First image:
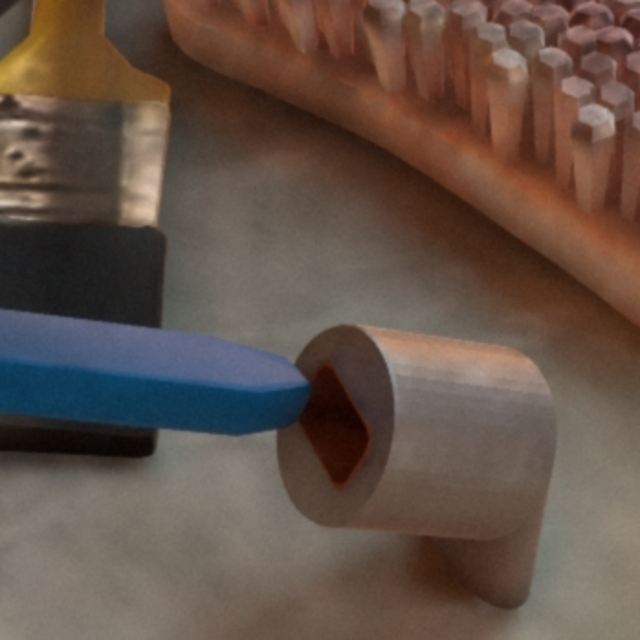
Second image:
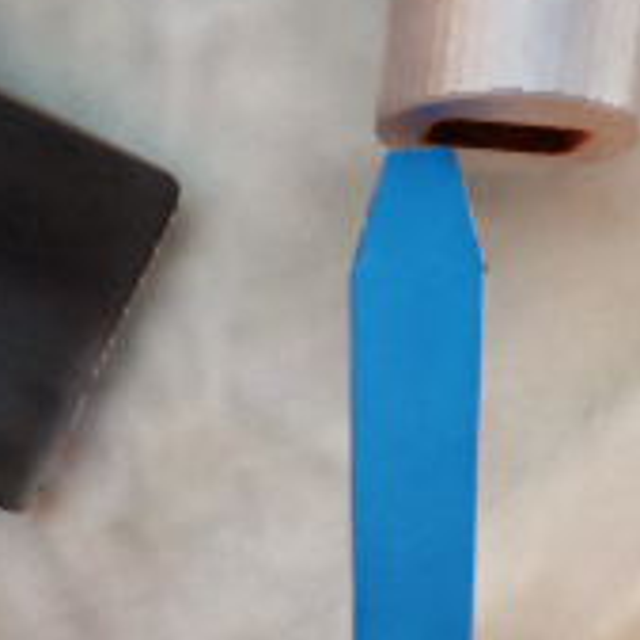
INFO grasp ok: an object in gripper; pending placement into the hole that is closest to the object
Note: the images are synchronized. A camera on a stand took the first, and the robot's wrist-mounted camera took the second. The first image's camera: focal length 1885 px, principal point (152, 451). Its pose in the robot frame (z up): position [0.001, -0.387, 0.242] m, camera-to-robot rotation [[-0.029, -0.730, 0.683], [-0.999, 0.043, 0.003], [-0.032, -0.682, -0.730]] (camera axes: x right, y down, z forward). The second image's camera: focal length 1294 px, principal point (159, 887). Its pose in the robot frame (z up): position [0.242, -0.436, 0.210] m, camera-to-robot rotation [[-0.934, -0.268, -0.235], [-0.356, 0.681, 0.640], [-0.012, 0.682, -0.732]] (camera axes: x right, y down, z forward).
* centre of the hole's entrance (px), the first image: (332, 424)
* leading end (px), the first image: (290, 392)
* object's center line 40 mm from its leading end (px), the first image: (72, 368)
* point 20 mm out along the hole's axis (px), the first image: (218, 411)
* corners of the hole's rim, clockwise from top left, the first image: (326, 358), (373, 439), (339, 492), (294, 411)
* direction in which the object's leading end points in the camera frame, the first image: [0.79, 0.07, 0.60]
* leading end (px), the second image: (416, 156)
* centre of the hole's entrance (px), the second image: (504, 137)
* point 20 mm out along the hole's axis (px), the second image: (480, 324)
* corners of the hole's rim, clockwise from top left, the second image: (439, 117), (595, 131), (565, 156), (419, 143)
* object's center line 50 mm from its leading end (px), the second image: (412, 594)
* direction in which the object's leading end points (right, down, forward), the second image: [-0.03, -0.98, -0.21]
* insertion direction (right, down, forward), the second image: [0.07, -0.96, -0.28]
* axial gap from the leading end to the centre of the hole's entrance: 2.1 mm
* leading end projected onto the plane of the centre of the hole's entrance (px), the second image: (419, 136)
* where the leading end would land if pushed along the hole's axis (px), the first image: (301, 394)
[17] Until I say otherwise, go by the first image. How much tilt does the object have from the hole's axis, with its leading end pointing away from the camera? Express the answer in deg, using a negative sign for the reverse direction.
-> 7
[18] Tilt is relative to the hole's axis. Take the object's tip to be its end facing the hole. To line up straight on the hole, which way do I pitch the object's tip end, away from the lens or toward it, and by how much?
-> Toward the lens, 7°
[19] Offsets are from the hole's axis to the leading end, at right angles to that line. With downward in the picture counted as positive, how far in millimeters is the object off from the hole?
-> -4.0 mm
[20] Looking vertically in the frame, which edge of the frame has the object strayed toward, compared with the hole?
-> The top edge
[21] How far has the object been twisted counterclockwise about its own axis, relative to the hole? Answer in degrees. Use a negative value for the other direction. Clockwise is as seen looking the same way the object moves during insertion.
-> 7
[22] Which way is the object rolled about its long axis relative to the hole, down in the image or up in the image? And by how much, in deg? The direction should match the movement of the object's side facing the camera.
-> up, 7°
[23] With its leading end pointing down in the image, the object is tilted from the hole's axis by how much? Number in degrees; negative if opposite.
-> -1
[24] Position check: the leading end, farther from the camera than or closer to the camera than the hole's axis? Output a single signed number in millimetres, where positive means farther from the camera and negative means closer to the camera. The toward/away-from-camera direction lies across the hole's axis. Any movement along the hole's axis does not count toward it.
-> 8.9
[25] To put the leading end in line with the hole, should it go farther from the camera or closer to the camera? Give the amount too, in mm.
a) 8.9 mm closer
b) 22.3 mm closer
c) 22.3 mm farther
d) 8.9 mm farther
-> a
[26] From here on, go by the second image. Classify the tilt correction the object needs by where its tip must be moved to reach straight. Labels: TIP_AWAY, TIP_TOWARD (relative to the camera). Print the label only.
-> TIP_TOWARD
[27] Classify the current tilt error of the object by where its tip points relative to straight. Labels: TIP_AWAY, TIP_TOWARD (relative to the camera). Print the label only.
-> TIP_AWAY
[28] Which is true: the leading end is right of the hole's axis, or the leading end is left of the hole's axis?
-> left
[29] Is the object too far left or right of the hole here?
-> left
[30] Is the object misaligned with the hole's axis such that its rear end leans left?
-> no
